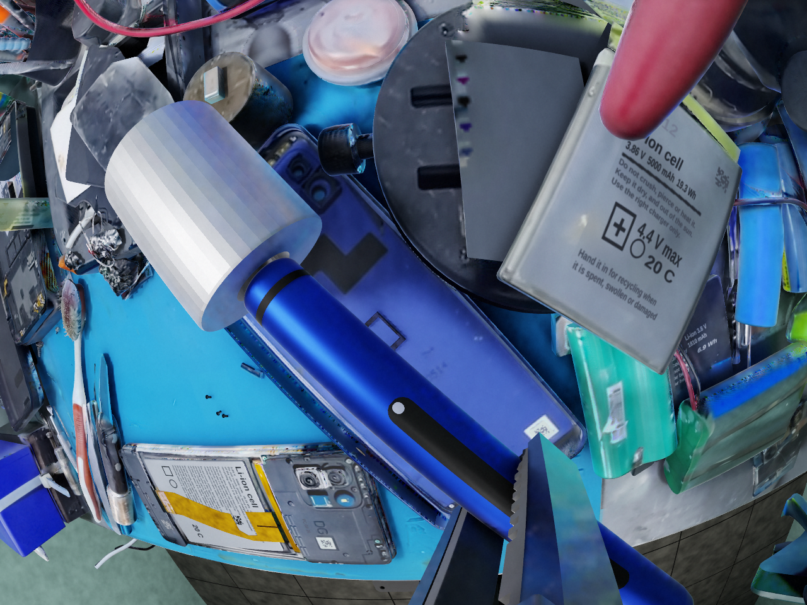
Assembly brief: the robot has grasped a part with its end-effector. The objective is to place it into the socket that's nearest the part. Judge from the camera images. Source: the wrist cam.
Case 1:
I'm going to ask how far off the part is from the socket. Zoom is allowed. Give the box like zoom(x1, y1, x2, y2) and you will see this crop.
zoom(160, 140, 480, 460)
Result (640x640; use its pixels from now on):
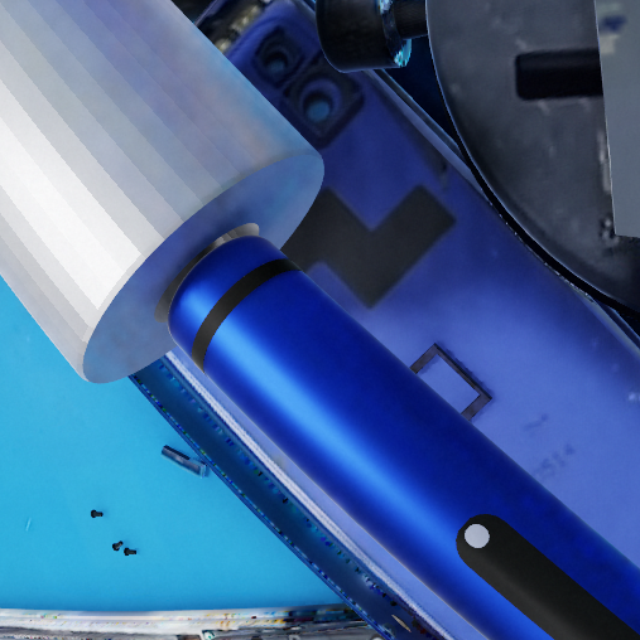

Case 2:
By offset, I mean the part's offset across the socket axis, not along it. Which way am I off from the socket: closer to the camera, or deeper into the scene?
Closer to the camera.

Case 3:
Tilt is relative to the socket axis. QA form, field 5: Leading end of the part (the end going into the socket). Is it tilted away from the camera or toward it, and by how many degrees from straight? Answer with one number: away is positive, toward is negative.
12°

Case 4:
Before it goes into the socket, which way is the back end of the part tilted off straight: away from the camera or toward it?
The back end is tilted 12° toward the camera.

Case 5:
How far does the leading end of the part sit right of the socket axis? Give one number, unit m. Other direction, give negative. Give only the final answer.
0.000

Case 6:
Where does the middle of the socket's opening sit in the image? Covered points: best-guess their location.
(207, 273)

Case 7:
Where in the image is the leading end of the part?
(213, 282)

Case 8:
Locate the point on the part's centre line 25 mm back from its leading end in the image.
(363, 426)

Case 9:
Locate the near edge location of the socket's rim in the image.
(193, 258)

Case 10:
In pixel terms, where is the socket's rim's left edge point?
(157, 321)

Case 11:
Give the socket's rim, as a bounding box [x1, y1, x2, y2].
[154, 223, 259, 322]

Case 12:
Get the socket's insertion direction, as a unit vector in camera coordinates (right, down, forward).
[-0.70, -0.72, -0.03]

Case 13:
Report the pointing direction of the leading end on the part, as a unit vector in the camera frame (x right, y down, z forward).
[-0.75, -0.64, 0.16]

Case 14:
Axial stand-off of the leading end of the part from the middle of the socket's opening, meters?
0.002 m

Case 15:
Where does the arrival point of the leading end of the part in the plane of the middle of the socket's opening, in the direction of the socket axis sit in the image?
(201, 269)

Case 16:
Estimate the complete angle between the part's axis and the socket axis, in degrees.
12
